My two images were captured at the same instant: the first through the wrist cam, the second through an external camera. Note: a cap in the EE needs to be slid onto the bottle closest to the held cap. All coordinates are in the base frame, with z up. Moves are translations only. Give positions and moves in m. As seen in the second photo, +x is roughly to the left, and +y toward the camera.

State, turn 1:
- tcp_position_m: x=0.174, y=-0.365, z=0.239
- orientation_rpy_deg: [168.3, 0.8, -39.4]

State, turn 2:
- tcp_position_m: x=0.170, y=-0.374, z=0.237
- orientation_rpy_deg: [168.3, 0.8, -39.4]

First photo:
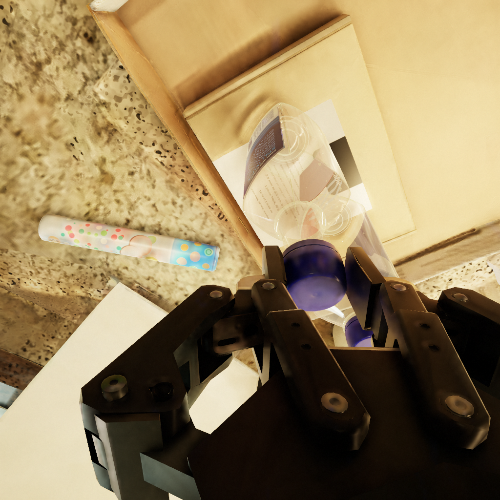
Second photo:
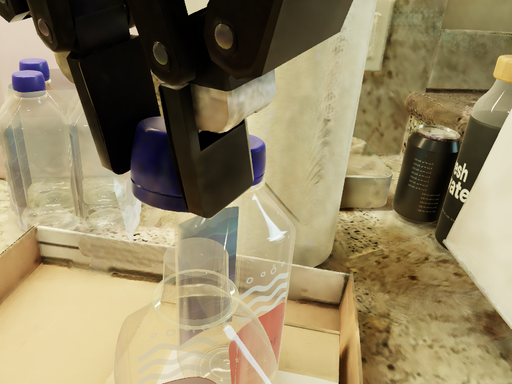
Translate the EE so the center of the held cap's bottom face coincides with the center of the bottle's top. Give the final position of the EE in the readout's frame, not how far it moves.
x=0.165, y=-0.380, z=0.210
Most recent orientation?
[168.3, 0.8, -39.4]
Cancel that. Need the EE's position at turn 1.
x=0.174, y=-0.365, z=0.239
